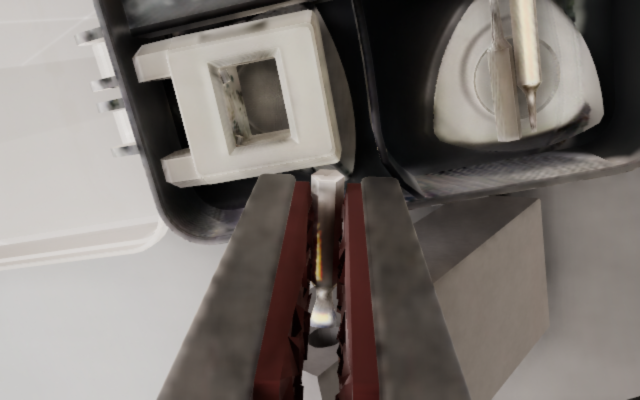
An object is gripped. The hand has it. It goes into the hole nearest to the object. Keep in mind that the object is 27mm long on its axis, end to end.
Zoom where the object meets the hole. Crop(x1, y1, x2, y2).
crop(190, 150, 430, 390)
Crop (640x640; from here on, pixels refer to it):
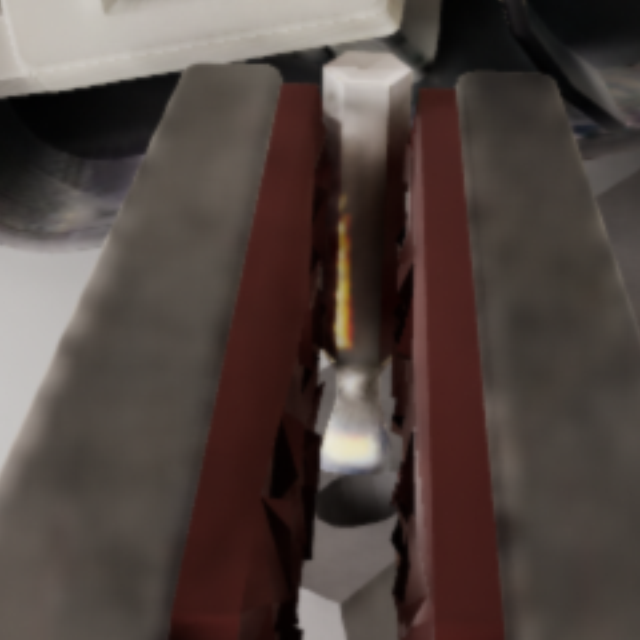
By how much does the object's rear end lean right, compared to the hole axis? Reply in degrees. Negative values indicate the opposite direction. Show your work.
Leading end at (356, 470)
20 mm back along its center line: (364, 188)
If it were straight, that would be at (290, 163)
The difference has a component of 65.5 px right
At about 17.99 px/mm, that's 65.5 / 17.99 = 3.6 mm
Its rear end leans asin(3.6 / 20) = 10° that way, so its leading end points left
So: 10
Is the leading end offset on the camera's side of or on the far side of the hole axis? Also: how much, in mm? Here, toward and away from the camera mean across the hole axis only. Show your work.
Leading end at (356, 470), hole at (362, 497)
Gap along the axis ≈ 1.8 mm
Pushed straight in, it lands at (361, 496)
Its miss has a component of 1.2 px away from the camera
Scale that way ≈ 8.64 px/mm
Offset = 1.2 / 8.64 = 0.1 mm
So: far side, 0.1 mm
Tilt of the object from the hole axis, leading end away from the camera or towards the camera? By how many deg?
away, 14°
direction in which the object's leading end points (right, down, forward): [-0.02, 0.88, 0.47]
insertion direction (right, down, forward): [0.19, 0.94, 0.27]
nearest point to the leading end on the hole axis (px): (357, 471)
